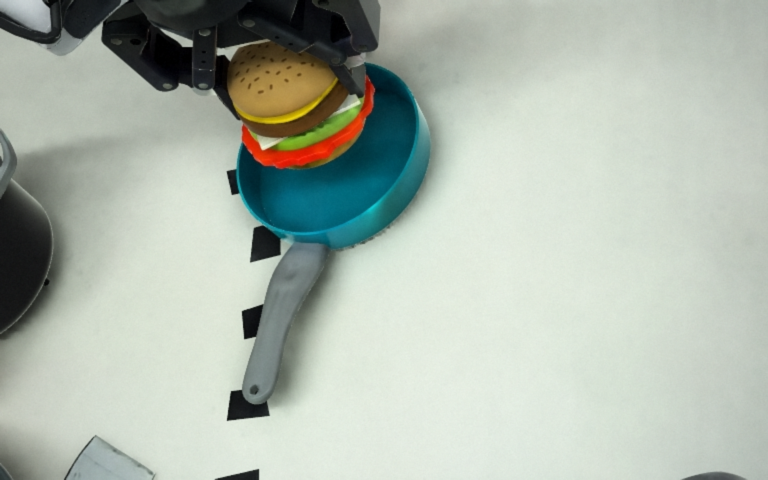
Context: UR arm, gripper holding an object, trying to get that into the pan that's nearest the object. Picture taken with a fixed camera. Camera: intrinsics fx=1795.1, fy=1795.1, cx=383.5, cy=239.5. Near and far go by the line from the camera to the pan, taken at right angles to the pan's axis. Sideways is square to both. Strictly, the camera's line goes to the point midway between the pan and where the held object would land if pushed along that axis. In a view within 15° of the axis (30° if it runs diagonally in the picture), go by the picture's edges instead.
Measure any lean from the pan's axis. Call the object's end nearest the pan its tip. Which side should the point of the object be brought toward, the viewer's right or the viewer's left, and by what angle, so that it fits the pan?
The viewer's right, 8°

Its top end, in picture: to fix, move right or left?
left

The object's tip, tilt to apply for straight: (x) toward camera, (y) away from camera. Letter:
y

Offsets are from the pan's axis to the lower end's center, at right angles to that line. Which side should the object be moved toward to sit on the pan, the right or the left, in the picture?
left
